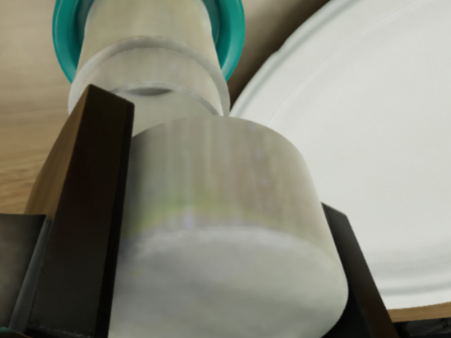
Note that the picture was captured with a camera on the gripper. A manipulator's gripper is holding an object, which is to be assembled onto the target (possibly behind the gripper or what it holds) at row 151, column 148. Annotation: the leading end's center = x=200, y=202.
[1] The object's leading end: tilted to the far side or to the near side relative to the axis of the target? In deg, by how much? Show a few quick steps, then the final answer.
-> Leading end at x=200, y=202
20 mm back along its center line: x=211, y=319
If it were straight, that would be at x=213, y=320
The difference has a component of 0.4 px to the near side
At about 4.14 px/mm, that's 0.4 / 4.14 = 0.1 mm
Its rear end leans asin(0.1 / 20) = 0° that way
So: 0°
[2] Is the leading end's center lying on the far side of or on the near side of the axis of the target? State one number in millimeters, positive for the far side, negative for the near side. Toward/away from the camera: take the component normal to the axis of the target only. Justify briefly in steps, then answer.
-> Leading end at x=200, y=202, target at x=148, y=151
Gap along the axis ≈ 18.0 mm
Pushed straight on, it lands at x=192, y=131
Its miss has a component of 17.0 px to the near side
Scale that way ≈ 4.27 px/mm
Offset = 17.0 / 4.27 = 4.0 mm
So: -4.0
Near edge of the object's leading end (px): x=201, y=113
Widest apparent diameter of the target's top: 157 px
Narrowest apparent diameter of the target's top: 122 px
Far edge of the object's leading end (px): x=199, y=266
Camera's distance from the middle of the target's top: 8.6 cm
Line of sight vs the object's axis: 46°
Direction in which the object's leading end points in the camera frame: [0.02, -0.71, 0.70]
